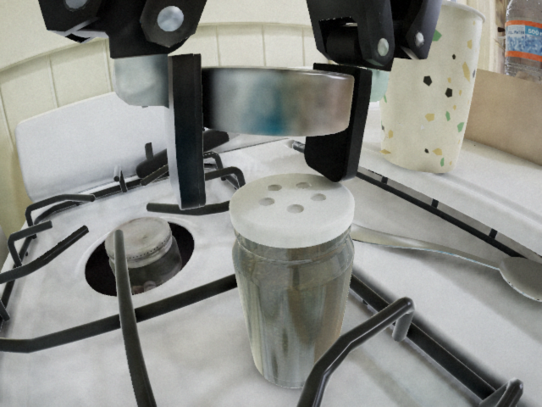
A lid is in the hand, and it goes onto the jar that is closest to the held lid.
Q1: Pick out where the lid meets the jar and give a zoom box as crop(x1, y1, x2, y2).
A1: crop(170, 30, 420, 280)
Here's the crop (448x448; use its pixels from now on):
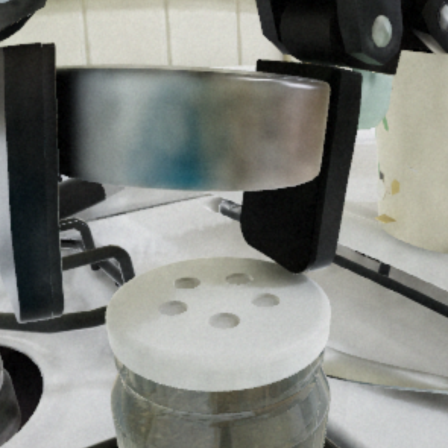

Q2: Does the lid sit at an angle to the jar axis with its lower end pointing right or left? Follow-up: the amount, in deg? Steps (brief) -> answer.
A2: Lower end at [178, 156]
10 mm back along its center line: [181, 93]
If it were straight, that would be at [174, 93]
The difference has a component of 7.3 px right
At about 6.65 px/mm, that's 7.3 / 6.65 = 1.1 mm
Its rear end leans asin(1.1 / 10) = 6° that way, so its lower end points left
So: left, 6 deg

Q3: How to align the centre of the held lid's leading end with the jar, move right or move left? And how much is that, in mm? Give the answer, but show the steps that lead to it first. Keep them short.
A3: Lower end at [178, 156], jar at [217, 296]
Gap along the axis ≈ 24.6 mm
Pushed straight on, it lands at [187, 297]
Its miss has a component of 30.3 px left
Scale that way ≈ 5.76 px/mm
Offset = 30.3 / 5.76 = 5.3 mm
So: right, 5.3 mm

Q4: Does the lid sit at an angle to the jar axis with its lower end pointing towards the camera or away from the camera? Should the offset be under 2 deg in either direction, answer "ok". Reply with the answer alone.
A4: ok
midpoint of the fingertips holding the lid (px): [169, 281]
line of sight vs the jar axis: 63 deg
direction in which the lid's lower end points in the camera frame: [-0.05, 0.87, 0.49]
